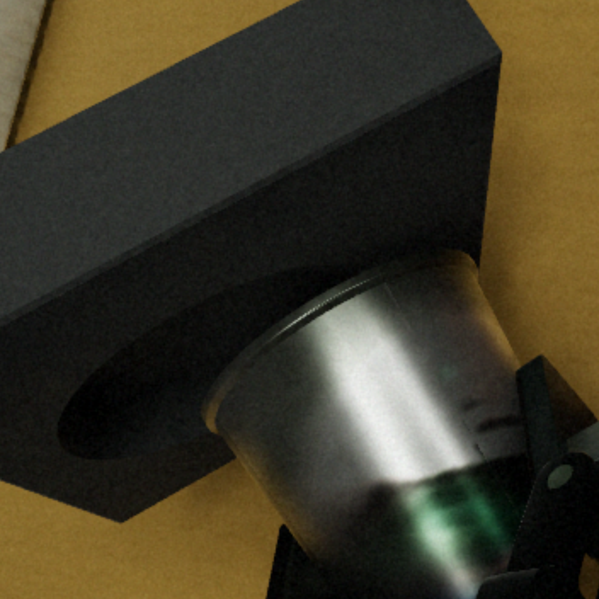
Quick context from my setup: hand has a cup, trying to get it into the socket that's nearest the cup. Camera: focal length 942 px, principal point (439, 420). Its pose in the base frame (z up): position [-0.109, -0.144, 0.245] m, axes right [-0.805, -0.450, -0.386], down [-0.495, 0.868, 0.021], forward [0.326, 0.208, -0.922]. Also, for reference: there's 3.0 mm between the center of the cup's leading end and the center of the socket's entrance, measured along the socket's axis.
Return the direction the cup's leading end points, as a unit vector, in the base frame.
[0.89, -0.45, 0.02]

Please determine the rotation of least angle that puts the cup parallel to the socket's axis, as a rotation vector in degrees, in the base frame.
[0, 1, 0]

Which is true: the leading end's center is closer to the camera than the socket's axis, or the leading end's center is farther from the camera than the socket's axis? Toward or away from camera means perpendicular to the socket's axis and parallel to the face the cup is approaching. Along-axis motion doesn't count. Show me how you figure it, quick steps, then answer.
Leading end at (342, 345), socket at (224, 369)
Gap along the axis ≈ 3.0 mm
Pushed straight in, it lands at (335, 334)
Its miss has a component of 23.4 px farther from the camera
Scale that way ≈ 1.6 px/mm
Offset = 23.4 / 1.6 = 14.6 mm
Final answer: farther

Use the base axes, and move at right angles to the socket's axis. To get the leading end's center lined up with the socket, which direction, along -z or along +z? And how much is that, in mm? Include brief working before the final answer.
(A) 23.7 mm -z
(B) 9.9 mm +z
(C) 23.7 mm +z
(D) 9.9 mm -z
Move right ≈ -23.9 mm, along [-0.41, -0.80, -0.44]
Move farther from the camera ≈ -14.7 mm, along [0.20, 0.39, -0.90]
z: -23.9 × -0.44 + -14.7 × -0.9 = 23.7 mm
Final answer: C

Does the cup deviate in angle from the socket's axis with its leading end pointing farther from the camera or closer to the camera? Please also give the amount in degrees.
1° closer

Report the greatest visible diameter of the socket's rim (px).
348

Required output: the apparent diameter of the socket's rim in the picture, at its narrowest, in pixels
122

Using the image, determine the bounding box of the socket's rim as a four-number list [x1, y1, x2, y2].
[58, 265, 372, 459]

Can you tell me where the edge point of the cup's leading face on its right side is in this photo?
(473, 269)

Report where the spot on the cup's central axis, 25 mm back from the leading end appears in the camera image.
(400, 440)

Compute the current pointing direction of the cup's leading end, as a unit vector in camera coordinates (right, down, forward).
[-0.52, -0.83, 0.18]

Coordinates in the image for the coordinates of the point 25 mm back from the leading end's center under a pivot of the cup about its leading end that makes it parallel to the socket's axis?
(399, 441)

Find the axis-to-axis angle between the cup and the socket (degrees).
1
